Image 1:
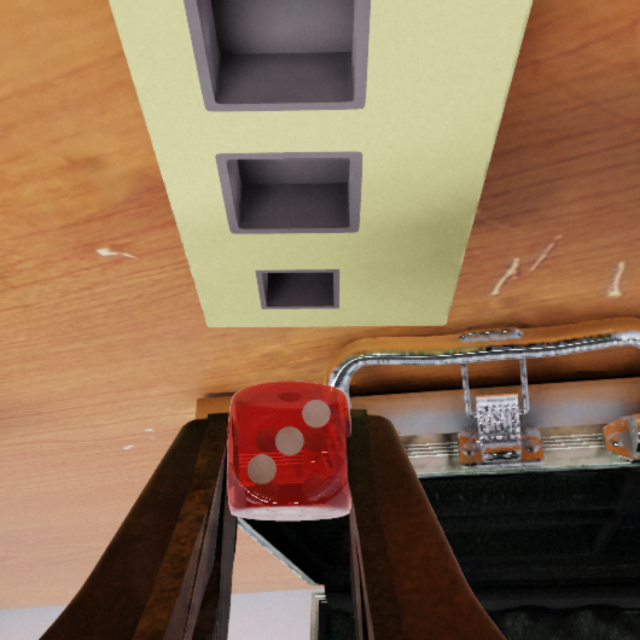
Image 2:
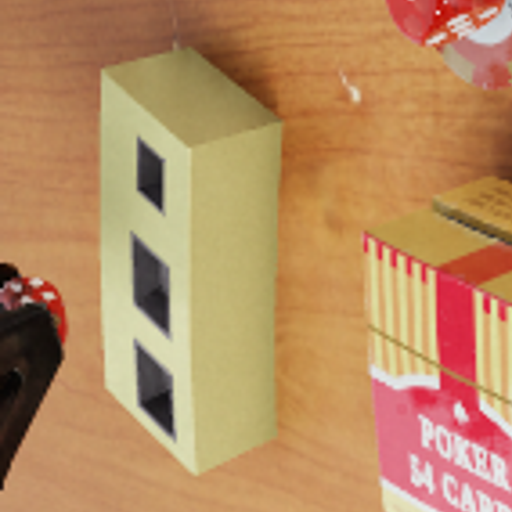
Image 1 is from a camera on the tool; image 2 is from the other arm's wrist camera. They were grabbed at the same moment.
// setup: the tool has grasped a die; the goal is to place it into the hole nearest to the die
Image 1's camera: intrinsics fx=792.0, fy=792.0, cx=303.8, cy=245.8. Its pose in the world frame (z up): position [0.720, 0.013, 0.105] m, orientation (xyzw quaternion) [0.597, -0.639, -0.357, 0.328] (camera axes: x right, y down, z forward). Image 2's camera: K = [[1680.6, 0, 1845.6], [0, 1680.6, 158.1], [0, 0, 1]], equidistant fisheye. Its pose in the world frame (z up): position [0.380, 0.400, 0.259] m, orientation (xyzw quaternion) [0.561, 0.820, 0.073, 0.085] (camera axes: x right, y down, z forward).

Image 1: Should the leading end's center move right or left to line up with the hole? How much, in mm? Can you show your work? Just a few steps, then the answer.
Leading end at [290, 395], hole at [291, 195]
Gap along the axis ≈ 32.8 mm
Pushed straight in, it lands at [293, 202]
Its miss has a component of 1.9 px right
Scale that way ≈ 6.24 px/mm
Offset = 1.9 / 6.24 = 0.3 mm
Final answer: Left, 0.3 mm

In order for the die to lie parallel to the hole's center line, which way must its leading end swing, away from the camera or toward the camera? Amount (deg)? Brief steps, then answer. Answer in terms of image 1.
If it were straight, the die would be seen about 69° from end-on
It's seen about 75° from end-on
Its rear end leans 75 - 69 = 6° away from the camera, so its leading end points toward the camera
Final answer: Away, 6°

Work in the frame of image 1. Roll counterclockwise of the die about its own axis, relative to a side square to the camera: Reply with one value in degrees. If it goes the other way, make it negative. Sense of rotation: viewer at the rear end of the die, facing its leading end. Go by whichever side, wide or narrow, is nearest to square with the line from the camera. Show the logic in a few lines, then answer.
Across its leading end, its midline runs from [233, 395] to [346, 394]
Square to the camera, that would run from [233, 395] to [346, 395]
So it's rolled about 1° counterclockwise
Final answer: 1

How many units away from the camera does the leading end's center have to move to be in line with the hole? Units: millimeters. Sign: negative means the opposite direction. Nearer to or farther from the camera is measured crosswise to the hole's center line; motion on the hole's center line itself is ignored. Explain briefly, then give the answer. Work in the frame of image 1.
Image 1: leading end at [290, 395], hole at [291, 195]
Image 2: leading end at [54, 315], hole at [150, 286]
Let g be the gap along the axis, d the offset away from image 1's camera, and s the offset to the right in image 1
s ≈ 0.3 mm
In image 1 it looks 27.7 mm out along the axis: 0.81 g + 0.58 d = 27.7
In image 2 it looks 28.7 mm out along the axis: 0.89 g - 0.28 d + 0.36 s = 28.7
Solving: g = 32.8 mm, d = 2.0 mm
Final answer: -2.0

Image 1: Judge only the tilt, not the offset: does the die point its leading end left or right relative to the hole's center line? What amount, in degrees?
Left, 1°

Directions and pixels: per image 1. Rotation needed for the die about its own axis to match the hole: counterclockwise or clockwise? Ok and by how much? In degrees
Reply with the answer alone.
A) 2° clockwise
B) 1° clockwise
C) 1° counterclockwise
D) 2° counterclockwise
D

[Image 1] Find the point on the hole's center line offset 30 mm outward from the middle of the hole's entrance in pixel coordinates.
[288, 371]

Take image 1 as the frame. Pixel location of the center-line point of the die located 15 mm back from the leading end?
[290, 507]

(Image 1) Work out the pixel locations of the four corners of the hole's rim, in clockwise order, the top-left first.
[225, 159], [352, 157], [350, 228], [238, 229]

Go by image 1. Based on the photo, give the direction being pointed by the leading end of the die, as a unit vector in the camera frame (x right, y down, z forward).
[-0.01, -0.90, 0.43]

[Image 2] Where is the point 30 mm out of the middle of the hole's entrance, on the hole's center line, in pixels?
[63, 319]

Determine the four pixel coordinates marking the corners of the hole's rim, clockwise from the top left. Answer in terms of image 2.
[133, 237], [167, 269], [169, 335], [134, 302]

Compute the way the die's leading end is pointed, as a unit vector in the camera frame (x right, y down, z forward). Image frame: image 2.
[0.02, -0.11, 0.99]

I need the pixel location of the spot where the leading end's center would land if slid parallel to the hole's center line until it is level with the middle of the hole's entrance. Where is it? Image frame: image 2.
[150, 279]

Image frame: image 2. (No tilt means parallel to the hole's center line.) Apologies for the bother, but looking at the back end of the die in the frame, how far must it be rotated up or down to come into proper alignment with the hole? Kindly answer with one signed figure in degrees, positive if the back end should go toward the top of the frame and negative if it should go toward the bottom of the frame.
-6°

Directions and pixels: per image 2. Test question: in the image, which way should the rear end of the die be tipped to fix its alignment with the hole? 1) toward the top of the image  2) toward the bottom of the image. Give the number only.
2

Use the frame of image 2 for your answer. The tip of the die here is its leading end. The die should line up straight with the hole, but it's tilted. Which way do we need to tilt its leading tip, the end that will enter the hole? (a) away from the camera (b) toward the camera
b

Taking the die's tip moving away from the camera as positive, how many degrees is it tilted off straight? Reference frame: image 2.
3°
